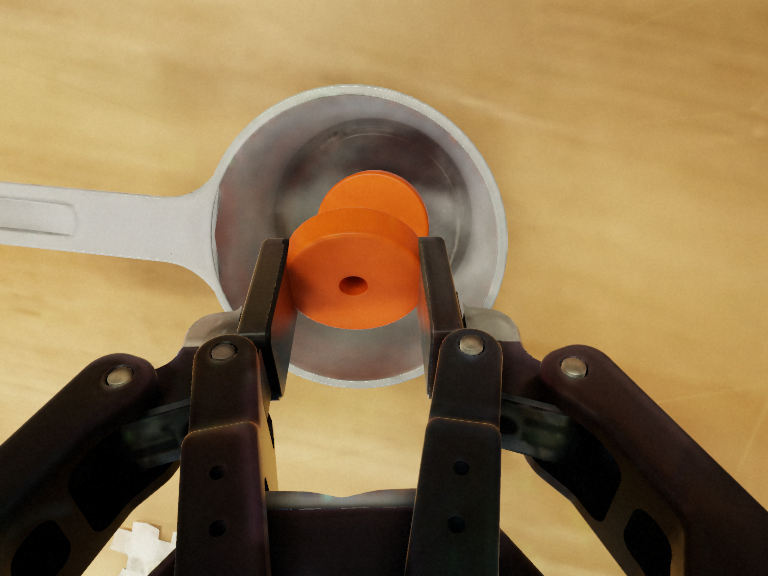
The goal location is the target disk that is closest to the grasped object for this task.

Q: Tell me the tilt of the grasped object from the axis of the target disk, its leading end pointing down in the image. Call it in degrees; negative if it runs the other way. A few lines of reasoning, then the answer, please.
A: Leading end at [355, 258]
10 mm back along its center line: [354, 287]
If it were straight, that would be at [349, 267]
The difference has a component of 21.3 px down in the image
At about 3.86 px/mm, that's 21.3 / 3.86 = 5.5 mm
Its back end leans asin(5.5 / 10) = 33° that way, so its leading end points up in the image
Answer: -33
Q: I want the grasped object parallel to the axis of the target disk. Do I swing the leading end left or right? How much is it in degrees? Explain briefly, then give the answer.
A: Leading end at [355, 258]
10 mm back along its center line: [354, 287]
If it were straight, that would be at [349, 267]
The difference has a component of 3.6 px right
At about 3.94 px/mm, that's 3.6 / 3.94 = 0.9 mm
Its back end leans asin(0.9 / 10) = 5° that way, so its leading end points left
Answer: Right, 5 degrees
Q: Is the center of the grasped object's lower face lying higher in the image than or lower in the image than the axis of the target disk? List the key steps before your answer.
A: Leading end at [355, 258], target disk at [371, 229]
Gap along the axis ≈ 34.5 mm
Pushed straight on, it lands at [370, 237]
Its miss has a component of 7.5 px down in the image
Scale that way ≈ 3.06 px/mm
Offset = 7.5 / 3.06 = 2.5 mm
Answer: Lower
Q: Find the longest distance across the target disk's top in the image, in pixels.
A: 115 px
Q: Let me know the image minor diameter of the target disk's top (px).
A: 111 px
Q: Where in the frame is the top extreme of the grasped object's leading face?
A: [353, 205]
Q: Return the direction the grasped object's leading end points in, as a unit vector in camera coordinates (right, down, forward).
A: [-0.02, -0.75, 0.66]
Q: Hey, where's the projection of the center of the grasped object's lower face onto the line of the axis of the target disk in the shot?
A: [357, 249]
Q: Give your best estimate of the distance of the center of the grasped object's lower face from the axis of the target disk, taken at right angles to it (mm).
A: 2.5 mm
